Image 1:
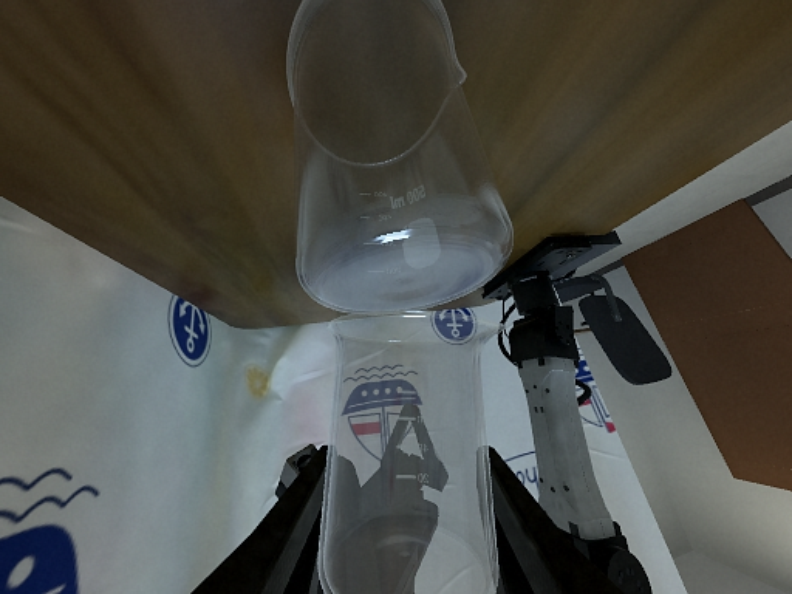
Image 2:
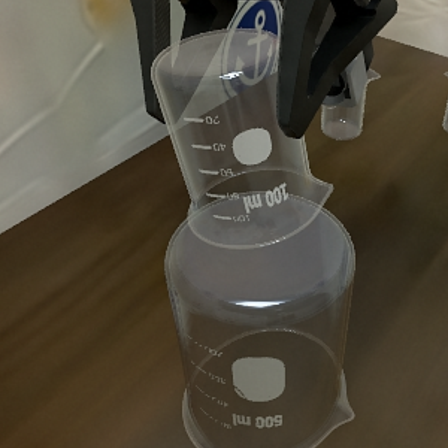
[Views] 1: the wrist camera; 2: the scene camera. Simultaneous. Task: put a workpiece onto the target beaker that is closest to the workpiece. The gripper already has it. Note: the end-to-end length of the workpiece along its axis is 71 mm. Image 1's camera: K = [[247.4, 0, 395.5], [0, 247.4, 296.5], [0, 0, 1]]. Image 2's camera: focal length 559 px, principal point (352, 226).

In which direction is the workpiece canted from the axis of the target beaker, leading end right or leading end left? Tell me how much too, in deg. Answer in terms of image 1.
10 degrees right
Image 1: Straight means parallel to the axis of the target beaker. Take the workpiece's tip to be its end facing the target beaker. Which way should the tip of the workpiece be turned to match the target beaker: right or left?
Left
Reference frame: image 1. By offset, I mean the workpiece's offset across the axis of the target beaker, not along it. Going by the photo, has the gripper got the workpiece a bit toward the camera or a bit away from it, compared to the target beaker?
A bit toward the camera, 4 mm.
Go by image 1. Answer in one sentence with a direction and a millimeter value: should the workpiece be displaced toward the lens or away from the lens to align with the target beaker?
It should be displaced 4 mm away from the lens.
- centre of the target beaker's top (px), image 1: (408, 288)
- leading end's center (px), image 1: (412, 329)
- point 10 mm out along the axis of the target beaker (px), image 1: (413, 311)
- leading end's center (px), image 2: (261, 204)
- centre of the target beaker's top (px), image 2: (261, 241)
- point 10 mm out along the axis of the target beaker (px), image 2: (261, 224)
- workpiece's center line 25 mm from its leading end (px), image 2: (250, 156)
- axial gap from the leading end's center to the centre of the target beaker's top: 18 mm
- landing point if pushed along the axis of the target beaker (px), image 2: (262, 234)
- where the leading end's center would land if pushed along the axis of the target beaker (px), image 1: (405, 285)
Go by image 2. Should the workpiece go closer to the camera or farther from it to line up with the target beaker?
Closer
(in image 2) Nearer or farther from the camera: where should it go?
nearer
